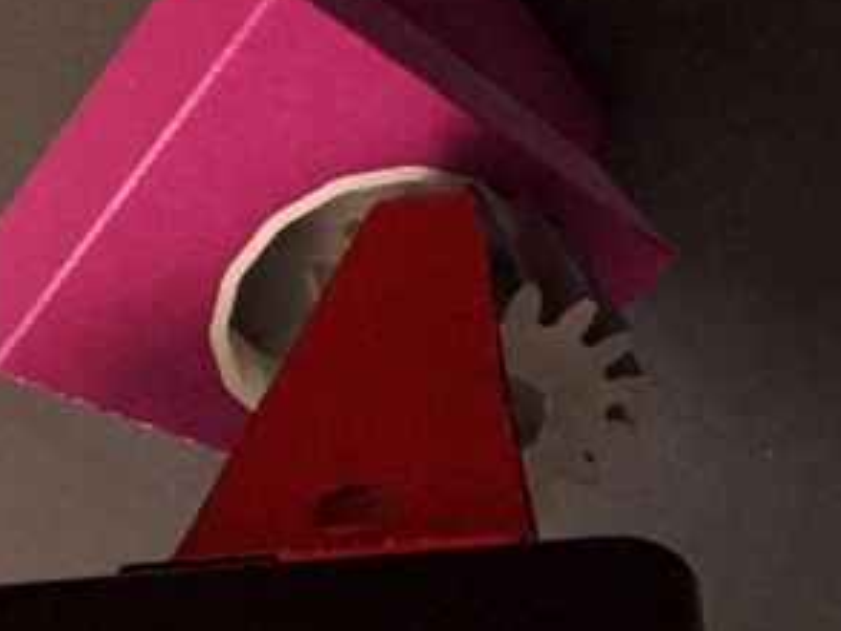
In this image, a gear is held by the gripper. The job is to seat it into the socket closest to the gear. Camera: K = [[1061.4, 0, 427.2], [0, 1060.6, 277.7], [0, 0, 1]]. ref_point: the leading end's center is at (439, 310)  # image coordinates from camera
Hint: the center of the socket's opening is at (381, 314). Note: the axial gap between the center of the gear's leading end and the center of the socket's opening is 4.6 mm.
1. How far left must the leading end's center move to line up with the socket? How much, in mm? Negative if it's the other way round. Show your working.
Leading end at (439, 310), socket at (381, 314)
Gap along the axis ≈ 4.6 mm
Pushed straight in, it lands at (429, 291)
Its miss has a component of 52.6 px right
Scale that way ≈ 6.76 px/mm
Offset = 52.6 / 6.76 = 7.8 mm
Answer: +7.8
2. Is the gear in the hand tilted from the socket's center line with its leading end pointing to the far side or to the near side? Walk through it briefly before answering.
If it were straight, the gear would be seen about 43° from end-on
It's seen about 39° from end-on
Its back end leans 43 - 39 = 4° to the near side, so its leading end points to the far side
Answer: Far side
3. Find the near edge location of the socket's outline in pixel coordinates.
(322, 201)
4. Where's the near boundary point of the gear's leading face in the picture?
(386, 197)
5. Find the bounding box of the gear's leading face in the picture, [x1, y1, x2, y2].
[295, 181, 575, 421]
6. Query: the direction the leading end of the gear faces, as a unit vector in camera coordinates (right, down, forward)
[-0.25, -0.54, 0.80]
